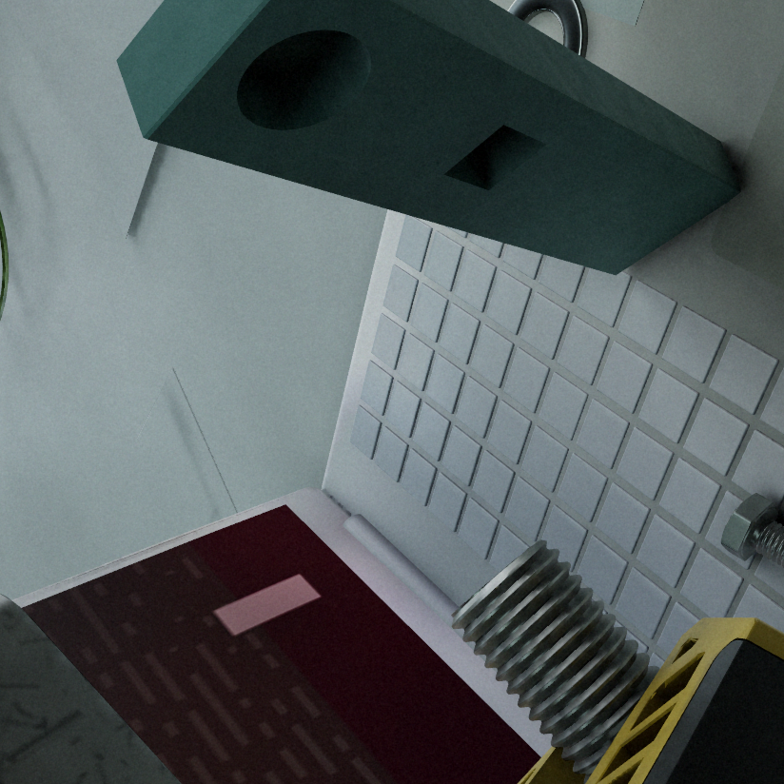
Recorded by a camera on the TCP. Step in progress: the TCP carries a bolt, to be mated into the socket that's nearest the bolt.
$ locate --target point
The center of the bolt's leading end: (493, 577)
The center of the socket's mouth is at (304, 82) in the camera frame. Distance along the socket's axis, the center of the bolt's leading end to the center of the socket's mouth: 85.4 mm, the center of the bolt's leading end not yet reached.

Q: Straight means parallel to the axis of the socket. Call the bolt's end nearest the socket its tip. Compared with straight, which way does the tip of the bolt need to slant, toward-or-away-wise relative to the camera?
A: Away from the camera
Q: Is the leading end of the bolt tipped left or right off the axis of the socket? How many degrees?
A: left, 20°
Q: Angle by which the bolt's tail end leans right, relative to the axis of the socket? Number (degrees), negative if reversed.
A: 20
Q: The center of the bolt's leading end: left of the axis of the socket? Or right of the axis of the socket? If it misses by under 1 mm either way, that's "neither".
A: neither
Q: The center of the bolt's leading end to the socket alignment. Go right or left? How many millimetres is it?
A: 0 mm
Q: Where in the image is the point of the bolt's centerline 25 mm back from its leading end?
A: (604, 708)
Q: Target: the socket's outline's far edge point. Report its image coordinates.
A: (319, 122)
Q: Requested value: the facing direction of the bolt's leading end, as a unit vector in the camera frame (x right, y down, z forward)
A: [-0.64, -0.76, 0.05]
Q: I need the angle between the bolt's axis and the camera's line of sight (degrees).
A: 89°
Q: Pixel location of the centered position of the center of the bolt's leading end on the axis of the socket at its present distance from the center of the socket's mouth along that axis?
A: (490, 579)
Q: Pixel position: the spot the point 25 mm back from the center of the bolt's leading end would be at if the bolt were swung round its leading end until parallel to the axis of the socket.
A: (554, 739)
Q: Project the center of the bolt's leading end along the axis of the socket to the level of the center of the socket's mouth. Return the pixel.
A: (306, 80)
